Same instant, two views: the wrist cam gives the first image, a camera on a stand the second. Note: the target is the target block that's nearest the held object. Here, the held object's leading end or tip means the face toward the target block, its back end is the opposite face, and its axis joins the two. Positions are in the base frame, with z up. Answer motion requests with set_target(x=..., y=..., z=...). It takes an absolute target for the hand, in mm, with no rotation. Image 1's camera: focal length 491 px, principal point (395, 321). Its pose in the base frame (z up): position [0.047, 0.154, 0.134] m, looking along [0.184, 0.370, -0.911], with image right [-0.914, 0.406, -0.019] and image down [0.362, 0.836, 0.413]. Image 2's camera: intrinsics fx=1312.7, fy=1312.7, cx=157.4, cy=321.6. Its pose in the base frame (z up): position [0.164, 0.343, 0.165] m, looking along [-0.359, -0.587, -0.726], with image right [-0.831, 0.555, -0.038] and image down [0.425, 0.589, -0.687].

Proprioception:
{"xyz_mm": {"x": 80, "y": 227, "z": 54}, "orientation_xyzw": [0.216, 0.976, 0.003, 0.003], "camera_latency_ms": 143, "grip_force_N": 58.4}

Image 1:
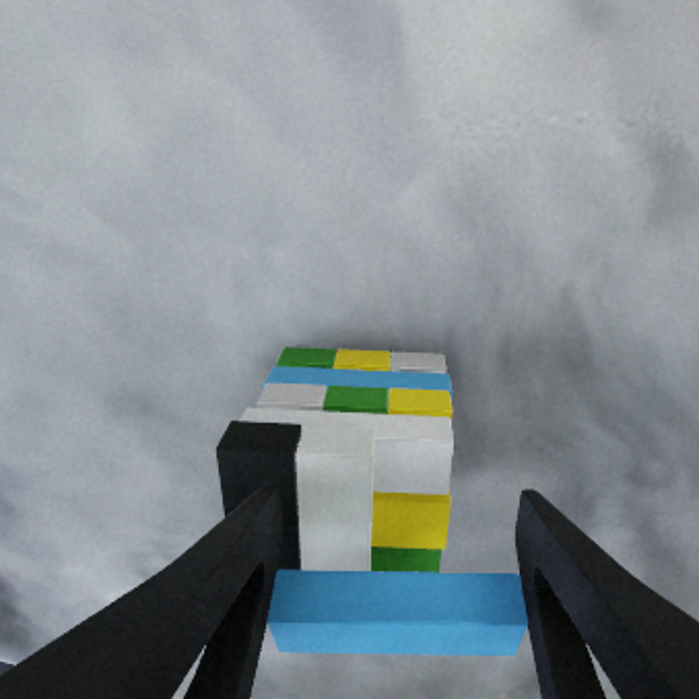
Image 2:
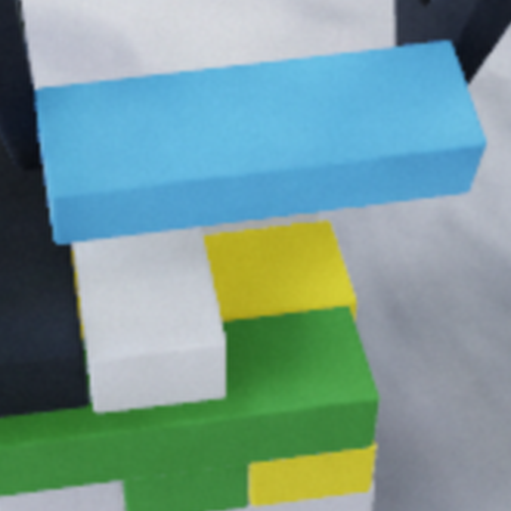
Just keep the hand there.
set_target(x=80, y=227, z=54)
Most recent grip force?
58.4 N
